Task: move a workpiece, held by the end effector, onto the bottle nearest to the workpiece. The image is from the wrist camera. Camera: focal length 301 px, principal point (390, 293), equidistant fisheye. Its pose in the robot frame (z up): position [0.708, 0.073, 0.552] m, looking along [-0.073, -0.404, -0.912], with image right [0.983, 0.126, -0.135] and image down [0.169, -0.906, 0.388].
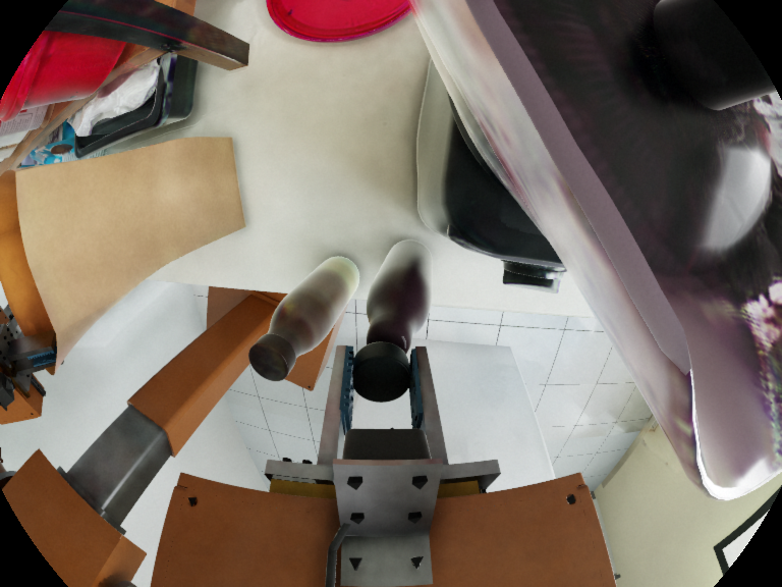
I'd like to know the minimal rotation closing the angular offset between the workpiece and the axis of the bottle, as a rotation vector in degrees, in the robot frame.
[2, -10, 0]
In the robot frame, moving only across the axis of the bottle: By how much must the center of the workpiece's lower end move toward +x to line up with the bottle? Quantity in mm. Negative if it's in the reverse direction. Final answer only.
+1
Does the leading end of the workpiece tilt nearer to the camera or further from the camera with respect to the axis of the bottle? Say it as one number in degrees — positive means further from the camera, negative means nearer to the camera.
+2.8
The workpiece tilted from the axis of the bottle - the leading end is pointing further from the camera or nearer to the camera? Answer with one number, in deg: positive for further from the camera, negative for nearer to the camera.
+2.8
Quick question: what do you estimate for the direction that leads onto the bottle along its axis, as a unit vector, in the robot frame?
[0.00, 0.00, -1.00]
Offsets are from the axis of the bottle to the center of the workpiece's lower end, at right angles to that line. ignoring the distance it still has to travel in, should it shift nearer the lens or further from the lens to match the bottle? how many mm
nearer the lens, 7 mm
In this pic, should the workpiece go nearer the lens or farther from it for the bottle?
Nearer
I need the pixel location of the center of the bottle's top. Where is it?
(386, 347)
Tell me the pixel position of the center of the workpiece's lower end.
(381, 365)
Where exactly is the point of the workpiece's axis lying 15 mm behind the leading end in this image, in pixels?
(381, 381)
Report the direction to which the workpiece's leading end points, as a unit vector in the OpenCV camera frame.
[-0.04, -0.38, 0.92]
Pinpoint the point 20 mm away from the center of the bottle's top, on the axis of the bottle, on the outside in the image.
(381, 368)
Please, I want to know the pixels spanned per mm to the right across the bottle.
1.7
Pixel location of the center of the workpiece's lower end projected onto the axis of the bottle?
(384, 355)
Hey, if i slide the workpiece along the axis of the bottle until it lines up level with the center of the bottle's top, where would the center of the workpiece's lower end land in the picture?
(383, 356)
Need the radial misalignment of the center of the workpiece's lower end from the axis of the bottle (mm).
7 mm
